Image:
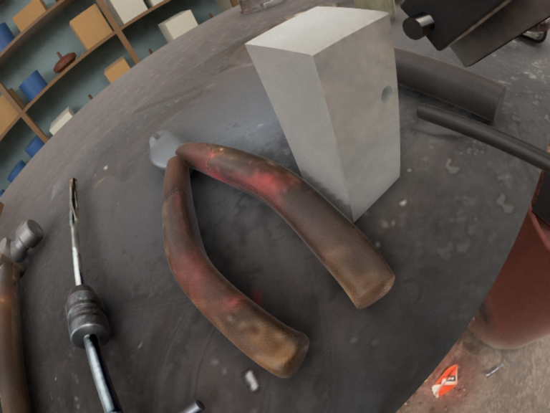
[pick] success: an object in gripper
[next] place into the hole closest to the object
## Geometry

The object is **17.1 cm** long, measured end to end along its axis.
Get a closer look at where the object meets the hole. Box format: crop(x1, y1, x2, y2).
crop(340, 40, 520, 220)
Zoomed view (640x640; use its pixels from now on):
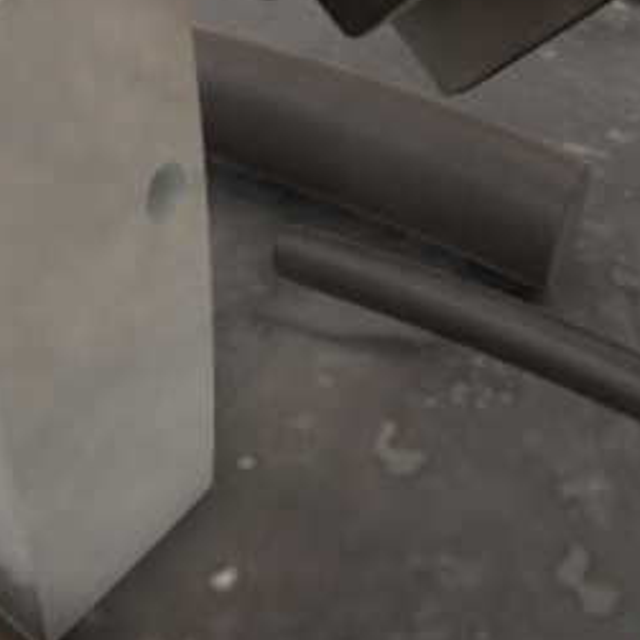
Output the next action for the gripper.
Swing the object's rear end 5° toward the bottom of the picture, pivoting on its leading end. Move the object 0.8 mm toward the top of the picture and 1.6 mm to the near side. Then push it straight in.
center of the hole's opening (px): (166, 193)
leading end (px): (280, 249)
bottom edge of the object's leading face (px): (272, 277)
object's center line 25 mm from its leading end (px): (554, 355)
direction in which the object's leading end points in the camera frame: [-0.57, -0.46, 0.68]
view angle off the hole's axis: 59°
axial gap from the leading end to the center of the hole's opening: 11.5 mm
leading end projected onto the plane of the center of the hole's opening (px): (172, 204)
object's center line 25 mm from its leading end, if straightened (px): (545, 381)
